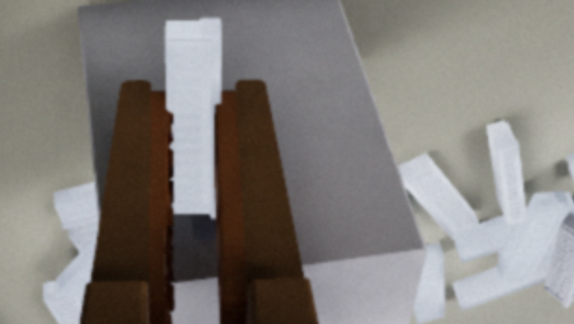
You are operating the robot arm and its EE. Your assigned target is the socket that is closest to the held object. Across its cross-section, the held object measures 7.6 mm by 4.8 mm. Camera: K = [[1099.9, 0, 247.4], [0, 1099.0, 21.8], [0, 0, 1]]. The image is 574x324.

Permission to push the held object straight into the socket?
No. Swing the held object's back end 17 degrees towards the camera, pivoting on its leading end. Turn it 9 degrees counterclockwise, as seen from its back end. Move the held object 4 mm right. Then guide it straight in.
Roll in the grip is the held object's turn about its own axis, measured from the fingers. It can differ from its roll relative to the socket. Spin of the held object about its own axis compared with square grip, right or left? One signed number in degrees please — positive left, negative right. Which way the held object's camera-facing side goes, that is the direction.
1
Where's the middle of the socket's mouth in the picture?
(223, 218)
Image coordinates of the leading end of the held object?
(194, 209)
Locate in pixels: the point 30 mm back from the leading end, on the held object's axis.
(193, 32)
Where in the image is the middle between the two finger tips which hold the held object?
(193, 116)
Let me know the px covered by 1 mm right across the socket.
6.6
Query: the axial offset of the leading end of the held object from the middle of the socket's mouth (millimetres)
2 mm
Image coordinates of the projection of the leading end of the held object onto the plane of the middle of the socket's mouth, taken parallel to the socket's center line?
(194, 217)
